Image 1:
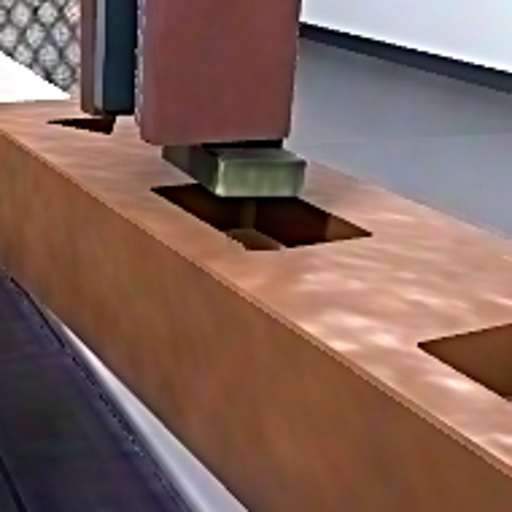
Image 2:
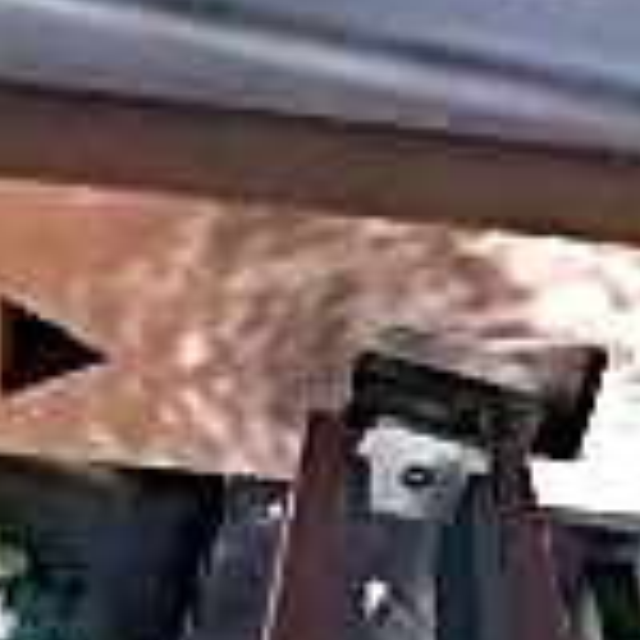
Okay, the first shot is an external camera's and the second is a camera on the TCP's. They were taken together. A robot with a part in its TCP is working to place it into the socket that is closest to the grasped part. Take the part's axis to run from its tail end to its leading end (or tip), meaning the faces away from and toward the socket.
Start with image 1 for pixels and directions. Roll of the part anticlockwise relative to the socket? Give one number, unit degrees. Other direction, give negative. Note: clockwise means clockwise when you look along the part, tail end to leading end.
-9
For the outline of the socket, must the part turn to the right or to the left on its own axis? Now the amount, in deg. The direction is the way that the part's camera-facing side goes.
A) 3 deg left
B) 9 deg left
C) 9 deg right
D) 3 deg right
C
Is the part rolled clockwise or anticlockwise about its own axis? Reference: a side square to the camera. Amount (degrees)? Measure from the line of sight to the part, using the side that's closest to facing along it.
24 deg anticlockwise
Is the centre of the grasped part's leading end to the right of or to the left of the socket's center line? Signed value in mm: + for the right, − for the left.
-3.9
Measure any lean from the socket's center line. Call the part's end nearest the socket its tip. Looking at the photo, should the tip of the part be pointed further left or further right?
It should be pointed further right.
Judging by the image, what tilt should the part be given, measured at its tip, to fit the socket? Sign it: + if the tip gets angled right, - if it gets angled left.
2°
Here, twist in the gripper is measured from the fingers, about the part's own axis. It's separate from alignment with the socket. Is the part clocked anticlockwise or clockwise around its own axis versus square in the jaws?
clockwise
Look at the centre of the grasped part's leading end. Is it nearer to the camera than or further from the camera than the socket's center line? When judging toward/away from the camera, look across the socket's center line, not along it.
further
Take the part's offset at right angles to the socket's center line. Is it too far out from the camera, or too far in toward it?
Too far out from the camera, 5.0 mm.
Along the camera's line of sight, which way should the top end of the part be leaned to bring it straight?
Toward the camera
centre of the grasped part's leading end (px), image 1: (228, 175)
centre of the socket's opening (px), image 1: (255, 210)
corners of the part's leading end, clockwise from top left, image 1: (160, 156), (237, 158), (306, 196), (217, 195)
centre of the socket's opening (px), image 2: (482, 396)
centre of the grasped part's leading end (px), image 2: (434, 412)
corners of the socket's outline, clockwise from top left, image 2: (379, 325), (611, 350), (578, 462), (359, 440)
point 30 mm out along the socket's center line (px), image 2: (504, 571)
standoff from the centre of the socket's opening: 3.4 mm
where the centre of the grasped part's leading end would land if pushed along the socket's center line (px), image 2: (432, 394)
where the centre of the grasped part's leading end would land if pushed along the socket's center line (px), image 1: (227, 198)
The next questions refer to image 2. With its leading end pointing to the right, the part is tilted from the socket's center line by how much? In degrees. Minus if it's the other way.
0
